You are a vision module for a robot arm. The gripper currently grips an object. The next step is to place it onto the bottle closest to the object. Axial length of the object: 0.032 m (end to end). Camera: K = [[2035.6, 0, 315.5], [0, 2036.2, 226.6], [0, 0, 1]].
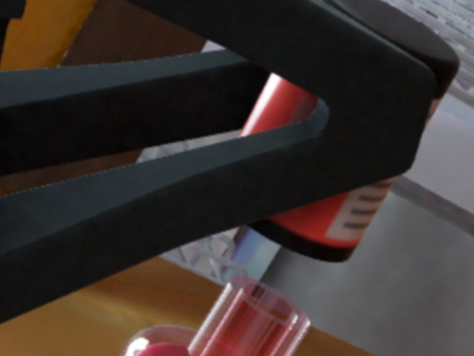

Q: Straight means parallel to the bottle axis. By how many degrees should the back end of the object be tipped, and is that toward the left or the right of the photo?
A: 3°, toward the right.
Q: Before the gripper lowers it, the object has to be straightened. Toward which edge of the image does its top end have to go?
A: Right
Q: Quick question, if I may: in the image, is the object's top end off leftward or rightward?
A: It is off 3° leftward.
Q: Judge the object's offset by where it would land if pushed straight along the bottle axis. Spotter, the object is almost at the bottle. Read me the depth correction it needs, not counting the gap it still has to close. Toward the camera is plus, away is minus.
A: +5.0 mm
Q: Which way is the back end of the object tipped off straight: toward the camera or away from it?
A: The back end is tipped toward the camera.
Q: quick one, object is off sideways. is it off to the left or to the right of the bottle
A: to the left
